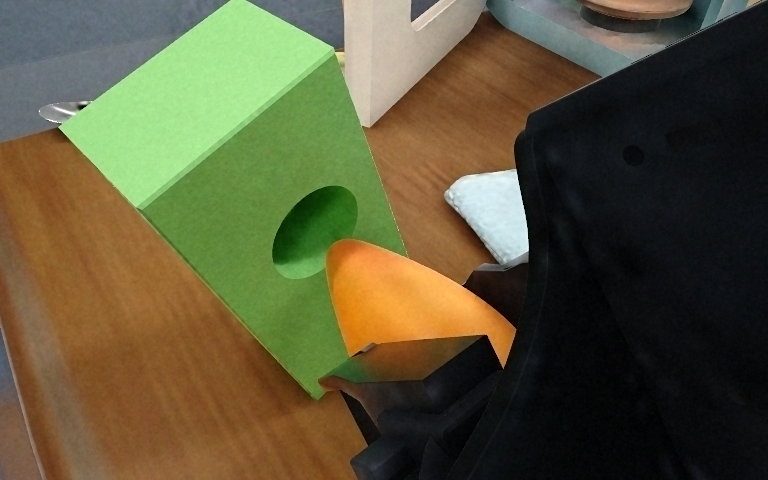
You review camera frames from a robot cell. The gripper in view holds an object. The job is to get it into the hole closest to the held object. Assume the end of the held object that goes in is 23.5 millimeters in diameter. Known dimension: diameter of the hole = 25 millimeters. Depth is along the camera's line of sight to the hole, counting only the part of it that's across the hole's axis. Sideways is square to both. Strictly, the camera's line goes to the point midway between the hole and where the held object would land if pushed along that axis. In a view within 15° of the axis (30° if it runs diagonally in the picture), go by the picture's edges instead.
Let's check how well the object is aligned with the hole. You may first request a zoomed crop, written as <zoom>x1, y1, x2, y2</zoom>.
<zoom>240, 110, 540, 410</zoom>
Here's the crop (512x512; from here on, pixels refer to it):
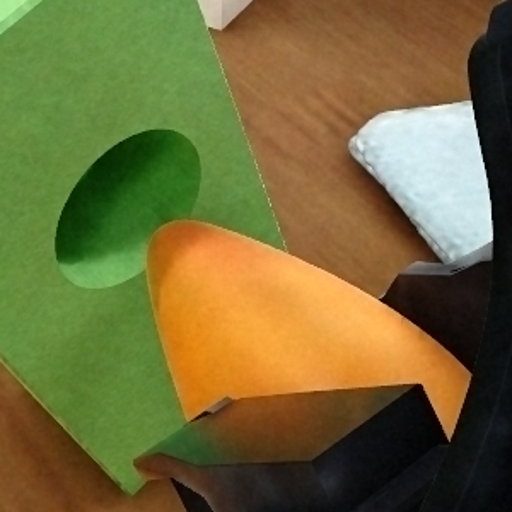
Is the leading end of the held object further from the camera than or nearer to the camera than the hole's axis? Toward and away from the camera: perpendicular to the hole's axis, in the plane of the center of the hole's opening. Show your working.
Leading end at (161, 232), hole at (131, 210)
Gap along the axis ≈ 4.0 mm
Pushed straight in, it lands at (143, 217)
Its miss has a component of 13.4 px further from the camera
Scale that way ≈ 4.39 px/mm
Offset = 13.4 / 4.39 = 3.1 mm
=> further
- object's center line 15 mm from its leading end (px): (225, 305)
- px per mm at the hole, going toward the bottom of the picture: 7.4
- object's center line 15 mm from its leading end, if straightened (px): (236, 292)
